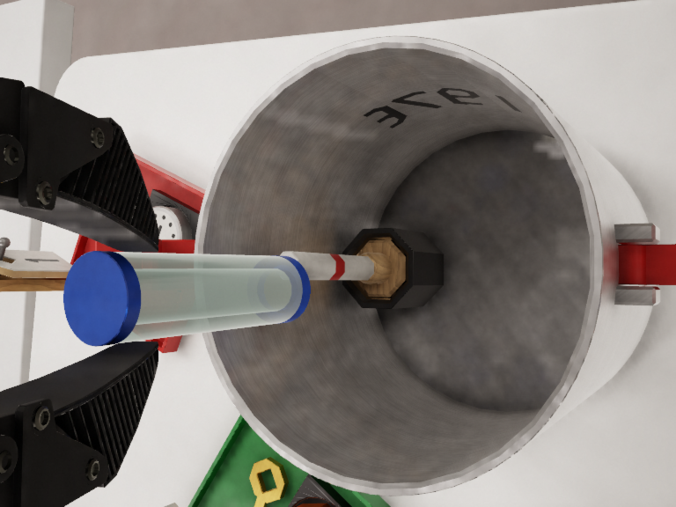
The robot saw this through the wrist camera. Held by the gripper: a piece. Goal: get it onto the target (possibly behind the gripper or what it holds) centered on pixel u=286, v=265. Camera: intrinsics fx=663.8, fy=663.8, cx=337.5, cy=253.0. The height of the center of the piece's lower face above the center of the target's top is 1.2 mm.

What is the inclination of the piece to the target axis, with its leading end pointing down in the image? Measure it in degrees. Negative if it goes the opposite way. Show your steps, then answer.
Leading end at (282, 289)
50 mm back along its center line: (201, 293)
If it were straight, that would be at (199, 290)
The difference has a component of 2.7 px down in the image
At about 2.84 px/mm, that's 2.7 / 2.84 = 1.0 mm
Its back end leans asin(1.0 / 50) = 1° that way, so its leading end points up in the image
Answer: -1

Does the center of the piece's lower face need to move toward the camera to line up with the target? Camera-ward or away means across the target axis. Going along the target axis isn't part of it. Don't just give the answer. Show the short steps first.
Leading end at (282, 289), target at (286, 265)
Gap along the axis ≈ 1.2 mm
Pushed straight on, it lands at (284, 289)
Its miss has a component of 1.9 px away from the camera
Scale that way ≈ 1.95 px/mm
Offset = 1.9 / 1.95 = 1.0 mm
Answer: yes

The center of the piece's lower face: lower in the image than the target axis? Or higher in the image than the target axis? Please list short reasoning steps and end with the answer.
Leading end at (282, 289), target at (286, 265)
Gap along the axis ≈ 1.2 mm
Pushed straight on, it lands at (284, 289)
Its miss has a component of 23.7 px down in the image
Scale that way ≈ 2.39 px/mm
Offset = 23.7 / 2.39 = 9.9 mm
Answer: lower

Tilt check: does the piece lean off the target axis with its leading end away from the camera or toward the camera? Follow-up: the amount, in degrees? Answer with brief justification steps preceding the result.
If it were straight, the piece would be seen about 36° from end-on
It's seen about 35° from end-on
Its back end leans 36 - 35 = 1° toward the camera, so its leading end points away from the camera
Answer: away, 1°

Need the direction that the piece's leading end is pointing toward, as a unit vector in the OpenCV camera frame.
[0.50, 0.02, 0.86]

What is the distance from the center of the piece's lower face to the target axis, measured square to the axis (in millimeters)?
10.0 mm
